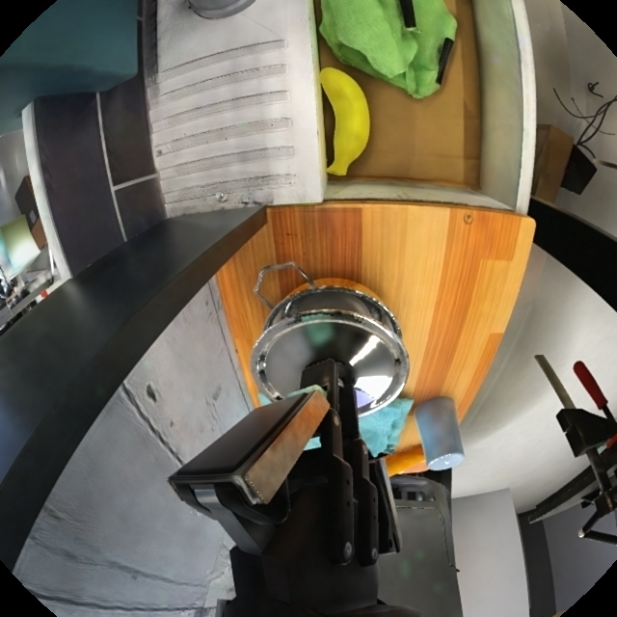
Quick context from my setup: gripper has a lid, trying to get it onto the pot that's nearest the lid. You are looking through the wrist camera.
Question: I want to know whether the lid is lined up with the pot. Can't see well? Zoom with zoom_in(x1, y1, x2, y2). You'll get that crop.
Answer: zoom_in(170, 190, 460, 480)
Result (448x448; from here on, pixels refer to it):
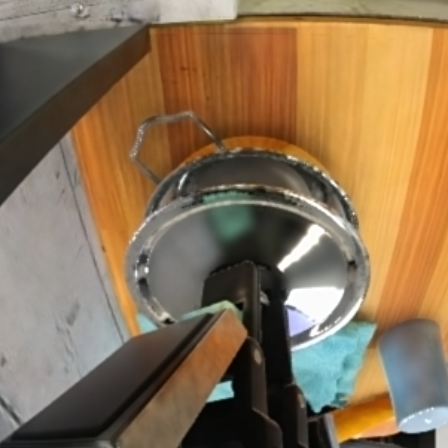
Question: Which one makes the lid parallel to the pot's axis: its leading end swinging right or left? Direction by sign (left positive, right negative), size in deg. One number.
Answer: -1
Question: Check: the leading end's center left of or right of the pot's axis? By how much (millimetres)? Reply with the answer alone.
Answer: Left, 0.4 mm
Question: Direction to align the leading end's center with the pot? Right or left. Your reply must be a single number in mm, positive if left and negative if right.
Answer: -0.4
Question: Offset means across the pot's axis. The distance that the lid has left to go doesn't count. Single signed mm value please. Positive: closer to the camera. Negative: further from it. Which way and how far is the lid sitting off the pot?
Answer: 2.6
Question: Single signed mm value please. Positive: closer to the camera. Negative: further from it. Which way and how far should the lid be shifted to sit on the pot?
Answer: -2.6
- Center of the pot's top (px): [250, 246]
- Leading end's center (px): [246, 283]
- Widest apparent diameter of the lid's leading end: 210 px
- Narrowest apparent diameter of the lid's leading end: 145 px
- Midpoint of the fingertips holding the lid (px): [248, 292]
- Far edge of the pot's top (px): [245, 315]
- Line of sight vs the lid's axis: 47°
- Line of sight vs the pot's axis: 42°
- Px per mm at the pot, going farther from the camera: 1.6
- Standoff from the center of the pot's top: 25.6 mm
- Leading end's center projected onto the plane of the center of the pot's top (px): [249, 242]
